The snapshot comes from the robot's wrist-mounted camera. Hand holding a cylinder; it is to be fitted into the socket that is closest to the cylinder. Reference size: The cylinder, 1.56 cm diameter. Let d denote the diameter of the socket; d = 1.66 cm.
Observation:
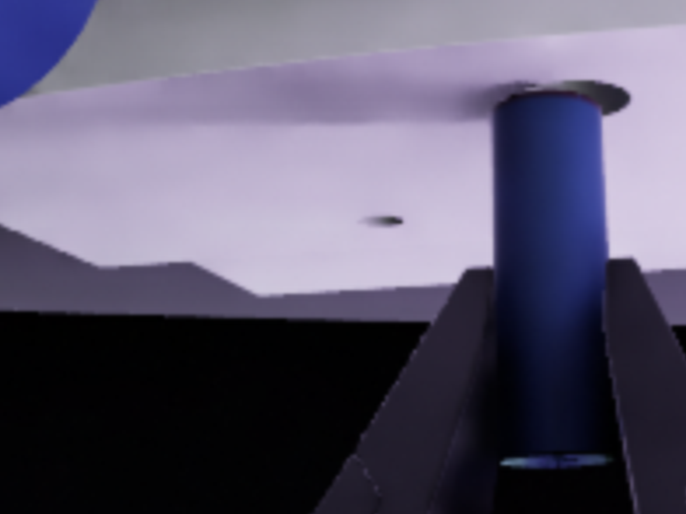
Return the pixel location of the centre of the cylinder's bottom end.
(546, 110)
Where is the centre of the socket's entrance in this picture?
(571, 102)
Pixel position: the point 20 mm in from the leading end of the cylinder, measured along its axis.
(550, 246)
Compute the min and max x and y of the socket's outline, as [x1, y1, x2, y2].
[513, 81, 630, 121]
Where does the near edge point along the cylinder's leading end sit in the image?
(544, 87)
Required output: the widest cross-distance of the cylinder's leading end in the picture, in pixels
110
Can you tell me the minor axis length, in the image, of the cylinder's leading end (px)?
44
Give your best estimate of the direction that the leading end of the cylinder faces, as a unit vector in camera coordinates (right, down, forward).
[-0.03, -0.96, 0.29]
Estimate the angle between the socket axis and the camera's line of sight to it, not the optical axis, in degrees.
70
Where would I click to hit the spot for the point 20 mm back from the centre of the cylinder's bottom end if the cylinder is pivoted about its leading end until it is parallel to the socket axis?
(552, 248)
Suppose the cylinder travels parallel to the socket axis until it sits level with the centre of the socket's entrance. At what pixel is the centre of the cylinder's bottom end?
(545, 97)
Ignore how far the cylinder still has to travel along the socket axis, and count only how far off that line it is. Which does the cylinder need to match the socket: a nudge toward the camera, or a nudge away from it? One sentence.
It needs a nudge away from the camera.
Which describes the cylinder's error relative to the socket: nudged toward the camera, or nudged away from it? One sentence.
It's nudged toward the camera.
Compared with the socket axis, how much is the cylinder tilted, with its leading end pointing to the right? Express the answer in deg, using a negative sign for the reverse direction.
1
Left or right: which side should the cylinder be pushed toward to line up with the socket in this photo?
right
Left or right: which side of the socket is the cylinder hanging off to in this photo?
left
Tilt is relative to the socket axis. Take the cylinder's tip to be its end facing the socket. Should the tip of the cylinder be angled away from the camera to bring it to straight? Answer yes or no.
no
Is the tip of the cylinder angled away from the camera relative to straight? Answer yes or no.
yes
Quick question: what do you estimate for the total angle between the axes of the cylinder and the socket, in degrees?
4
